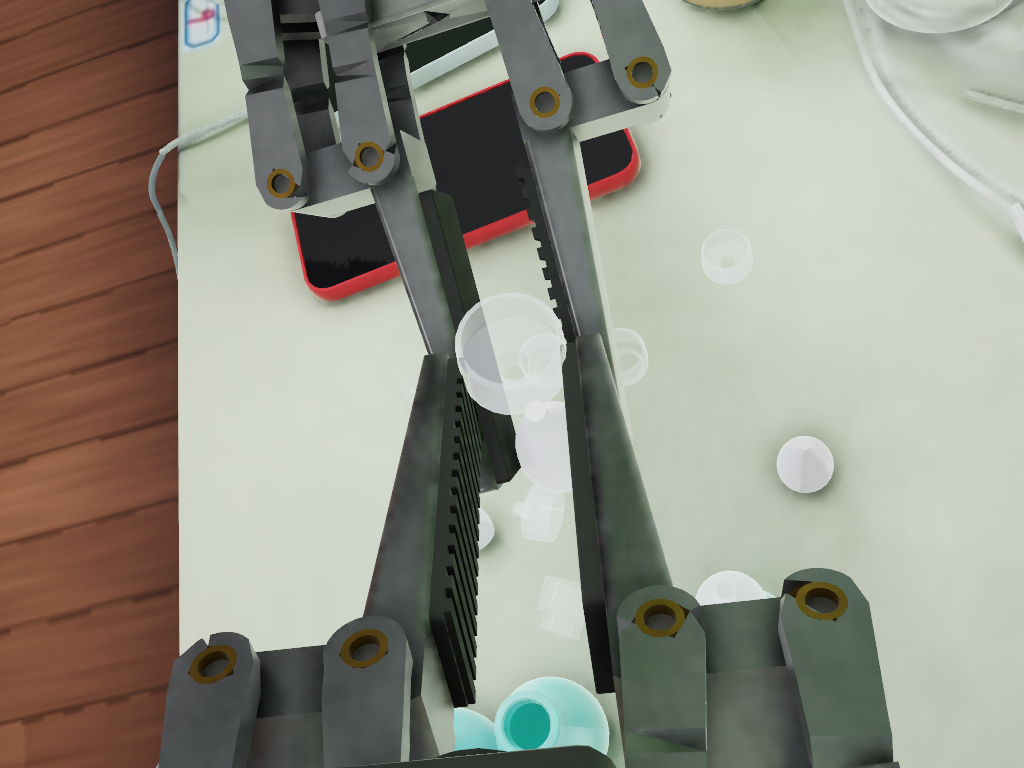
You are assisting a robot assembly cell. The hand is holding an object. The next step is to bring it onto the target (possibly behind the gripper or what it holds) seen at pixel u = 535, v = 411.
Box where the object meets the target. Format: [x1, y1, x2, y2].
[460, 320, 590, 450]
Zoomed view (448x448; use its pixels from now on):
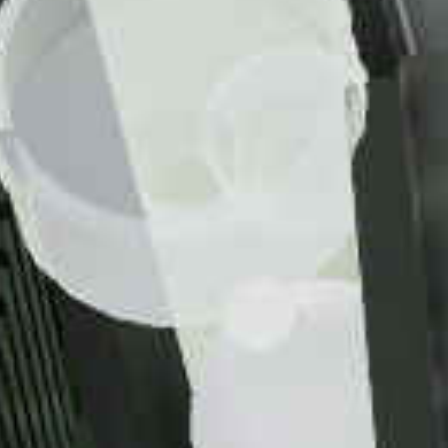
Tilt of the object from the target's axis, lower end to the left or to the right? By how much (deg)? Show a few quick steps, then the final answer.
Lower end at (195, 200)
10 mm back along its center line: (179, 125)
If it were straight, that would be at (146, 126)
The difference has a component of 33.1 px to the right
At about 18.37 px/mm, that's 33.1 / 18.37 = 1.8 mm
Its top leans asin(1.8 / 10) = 10° that way, so its lower end points to the left
Answer: left, 10 deg
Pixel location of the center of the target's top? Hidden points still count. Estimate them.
(259, 313)
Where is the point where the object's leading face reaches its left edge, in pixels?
(146, 202)
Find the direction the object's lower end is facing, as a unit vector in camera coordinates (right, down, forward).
[0.08, 0.39, 0.91]
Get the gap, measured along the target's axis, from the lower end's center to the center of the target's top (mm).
17.4 mm
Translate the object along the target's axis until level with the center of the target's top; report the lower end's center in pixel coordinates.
(270, 314)
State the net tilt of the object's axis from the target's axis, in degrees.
10 deg
